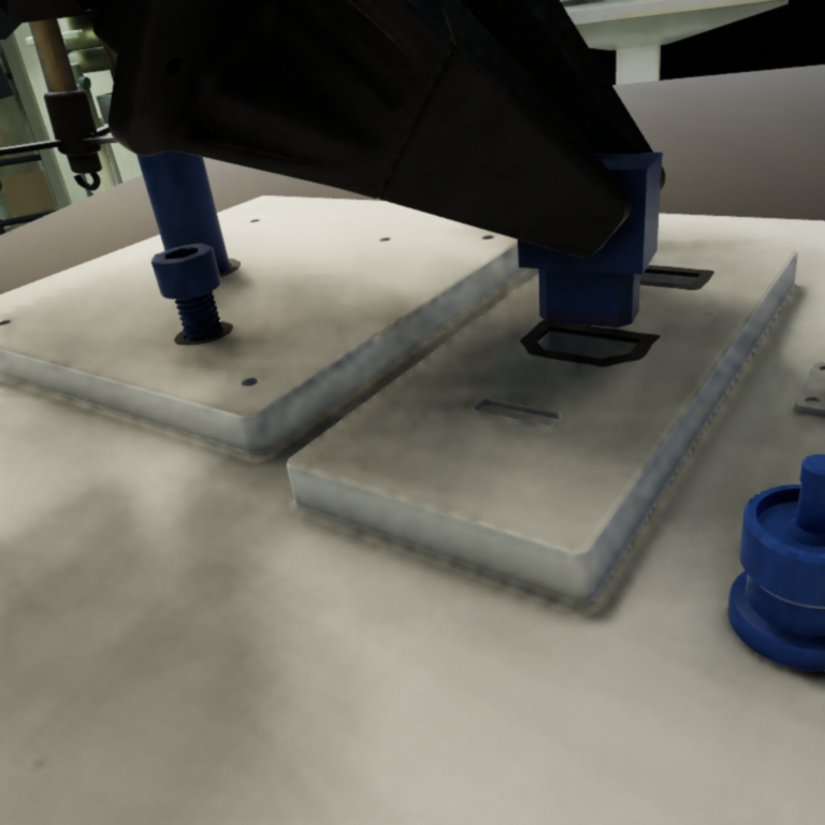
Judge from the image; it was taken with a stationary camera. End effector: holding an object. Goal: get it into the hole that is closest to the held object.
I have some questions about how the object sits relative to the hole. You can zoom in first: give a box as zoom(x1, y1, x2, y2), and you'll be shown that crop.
zoom(490, 200, 700, 410)
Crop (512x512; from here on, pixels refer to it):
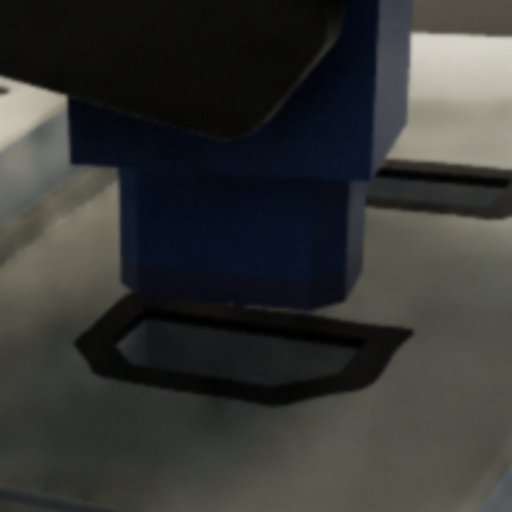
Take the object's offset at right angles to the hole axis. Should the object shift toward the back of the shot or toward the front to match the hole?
Toward the back
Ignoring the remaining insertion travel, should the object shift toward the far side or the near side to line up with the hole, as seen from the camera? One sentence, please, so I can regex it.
It should shift toward the far side.
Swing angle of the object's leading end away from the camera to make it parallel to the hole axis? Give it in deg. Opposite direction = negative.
0
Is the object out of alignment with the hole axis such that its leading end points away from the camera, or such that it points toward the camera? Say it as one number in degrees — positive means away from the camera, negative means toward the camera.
0
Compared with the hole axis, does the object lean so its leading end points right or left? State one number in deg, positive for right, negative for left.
-1
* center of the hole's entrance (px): (227, 348)
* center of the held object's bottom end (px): (236, 282)
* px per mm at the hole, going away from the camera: 5.5
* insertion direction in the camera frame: [0.12, 0.87, 0.48]
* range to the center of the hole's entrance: 14.4 cm
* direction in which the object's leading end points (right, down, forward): [0.11, 0.87, 0.49]
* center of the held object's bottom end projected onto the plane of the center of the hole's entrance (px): (237, 361)
